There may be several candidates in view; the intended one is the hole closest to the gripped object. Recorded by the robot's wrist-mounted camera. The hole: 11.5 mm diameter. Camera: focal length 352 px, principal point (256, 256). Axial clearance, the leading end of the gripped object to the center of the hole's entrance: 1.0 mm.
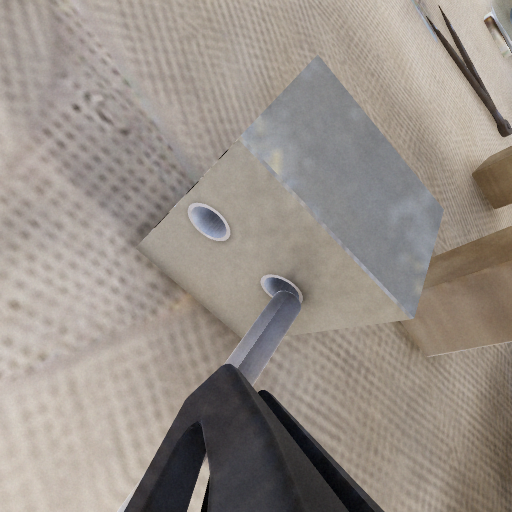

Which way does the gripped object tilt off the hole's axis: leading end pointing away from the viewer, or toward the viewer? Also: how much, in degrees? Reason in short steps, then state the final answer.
If it were straight, the gripped object would be seen about 60° from end-on
It's seen about 56° from end-on
Its tail end leans 60 - 56 = 4° toward the viewer, so its leading end points away from the viewer
Answer: away, 4 deg

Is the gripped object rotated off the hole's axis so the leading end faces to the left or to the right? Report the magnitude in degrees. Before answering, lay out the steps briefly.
Leading end at (289, 299)
20 mm back along its center line: (254, 350)
If it were straight, that would be at (259, 356)
The difference has a component of 6.5 px to the left
At about 3.79 px/mm, that's 6.5 / 3.79 = 1.7 mm
Its tail end leans asin(1.7 / 20) = 5° that way, so its leading end points to the right
Answer: right, 5 deg
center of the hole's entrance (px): (281, 290)
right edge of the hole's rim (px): (298, 300)
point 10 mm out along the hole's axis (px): (266, 316)
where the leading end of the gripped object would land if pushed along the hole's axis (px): (291, 296)
